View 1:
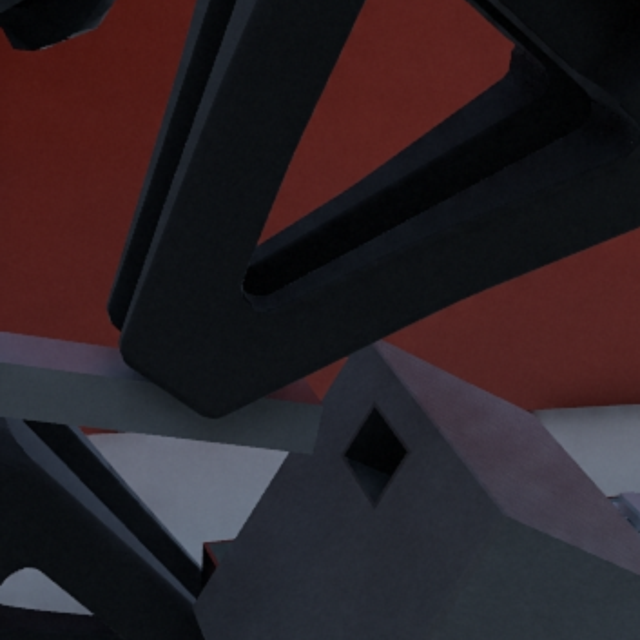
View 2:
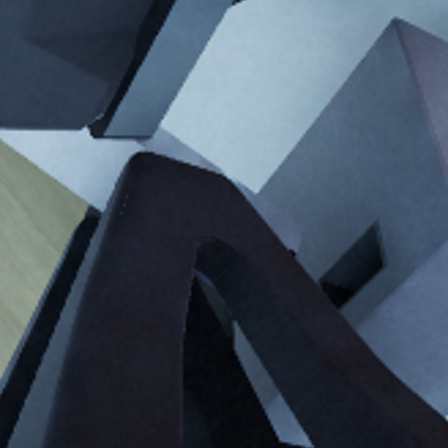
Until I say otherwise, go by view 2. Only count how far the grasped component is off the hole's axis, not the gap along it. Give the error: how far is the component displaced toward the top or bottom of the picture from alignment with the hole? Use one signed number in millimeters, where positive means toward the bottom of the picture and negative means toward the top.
+2 mm

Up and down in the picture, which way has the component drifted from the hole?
Down

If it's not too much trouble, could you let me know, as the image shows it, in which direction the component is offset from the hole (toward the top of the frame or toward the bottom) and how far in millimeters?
Toward the bottom of the frame, 2 mm

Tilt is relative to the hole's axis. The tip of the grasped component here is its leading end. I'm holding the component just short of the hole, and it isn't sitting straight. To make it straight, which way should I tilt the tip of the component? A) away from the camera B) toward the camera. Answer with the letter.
A

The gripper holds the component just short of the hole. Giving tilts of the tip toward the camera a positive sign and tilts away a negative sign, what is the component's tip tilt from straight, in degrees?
+10°

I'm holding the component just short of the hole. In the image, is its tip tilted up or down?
Down

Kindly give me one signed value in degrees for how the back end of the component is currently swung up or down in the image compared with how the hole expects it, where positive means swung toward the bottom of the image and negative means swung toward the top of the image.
-16°

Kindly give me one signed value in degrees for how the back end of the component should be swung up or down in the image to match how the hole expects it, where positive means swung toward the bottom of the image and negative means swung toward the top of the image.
+16°
